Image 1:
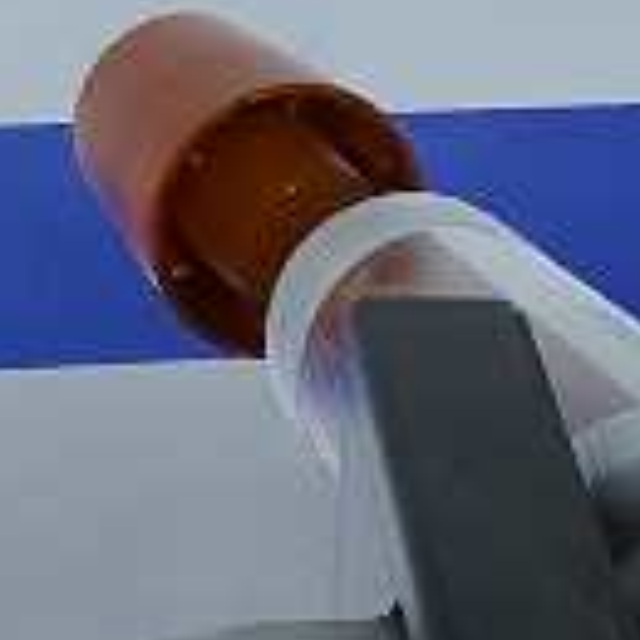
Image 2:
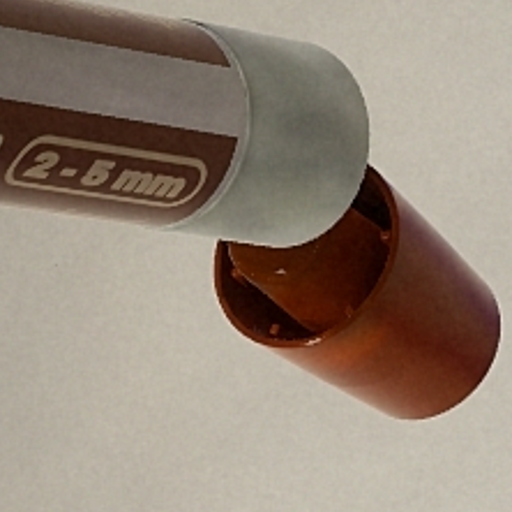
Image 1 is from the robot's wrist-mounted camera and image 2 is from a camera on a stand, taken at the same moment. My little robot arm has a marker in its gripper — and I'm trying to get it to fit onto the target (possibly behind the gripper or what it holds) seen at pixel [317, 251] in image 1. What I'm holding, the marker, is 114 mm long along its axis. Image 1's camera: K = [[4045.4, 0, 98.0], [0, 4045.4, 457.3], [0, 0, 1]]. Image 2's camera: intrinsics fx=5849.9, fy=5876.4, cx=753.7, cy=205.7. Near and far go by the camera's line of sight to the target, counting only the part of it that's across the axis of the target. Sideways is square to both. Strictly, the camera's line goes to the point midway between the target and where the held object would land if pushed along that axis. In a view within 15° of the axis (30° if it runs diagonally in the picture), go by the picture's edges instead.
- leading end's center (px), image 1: (408, 335)
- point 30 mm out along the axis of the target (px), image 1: (498, 426)
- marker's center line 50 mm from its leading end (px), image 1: (552, 479)
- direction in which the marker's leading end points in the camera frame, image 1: [-0.06, -0.17, 0.98]
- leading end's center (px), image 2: (289, 144)
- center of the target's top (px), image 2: (275, 225)
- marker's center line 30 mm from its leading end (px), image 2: (58, 105)
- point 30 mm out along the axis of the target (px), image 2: (95, 90)
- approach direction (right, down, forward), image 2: [0.41, 0.37, 0.83]
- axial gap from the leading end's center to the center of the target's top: 4 mm
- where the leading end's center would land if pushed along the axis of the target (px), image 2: (313, 163)
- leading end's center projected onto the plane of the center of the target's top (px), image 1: (384, 312)
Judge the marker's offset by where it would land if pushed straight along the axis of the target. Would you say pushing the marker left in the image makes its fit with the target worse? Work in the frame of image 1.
No
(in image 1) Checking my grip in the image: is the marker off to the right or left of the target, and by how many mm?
Right, 4 mm
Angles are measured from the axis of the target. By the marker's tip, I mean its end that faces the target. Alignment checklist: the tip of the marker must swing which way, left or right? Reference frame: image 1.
left
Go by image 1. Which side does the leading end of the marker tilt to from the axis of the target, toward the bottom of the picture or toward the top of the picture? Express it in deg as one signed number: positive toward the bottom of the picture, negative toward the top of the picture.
+12.4
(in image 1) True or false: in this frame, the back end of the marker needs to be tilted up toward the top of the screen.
False
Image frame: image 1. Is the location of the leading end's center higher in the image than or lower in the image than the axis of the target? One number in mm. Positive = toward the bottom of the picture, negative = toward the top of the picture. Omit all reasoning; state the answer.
+4
